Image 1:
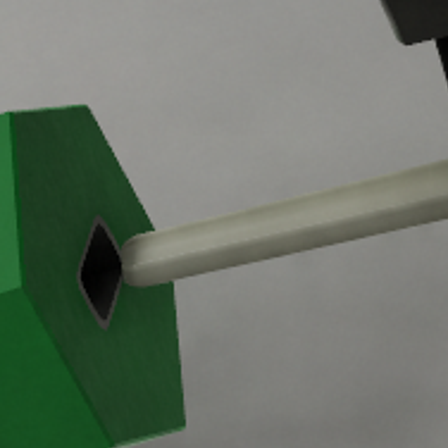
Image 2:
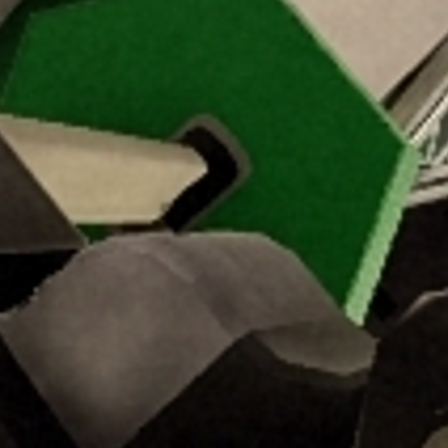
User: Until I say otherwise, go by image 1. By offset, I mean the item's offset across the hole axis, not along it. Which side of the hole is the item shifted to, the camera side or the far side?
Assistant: The camera side, 2 mm.
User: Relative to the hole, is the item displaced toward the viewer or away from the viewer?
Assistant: Toward the viewer
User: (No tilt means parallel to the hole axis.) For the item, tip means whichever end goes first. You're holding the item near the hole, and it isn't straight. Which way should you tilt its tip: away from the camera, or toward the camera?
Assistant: away
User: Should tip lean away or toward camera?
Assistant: away
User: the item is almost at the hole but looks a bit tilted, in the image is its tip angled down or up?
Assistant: its tip is angled up.
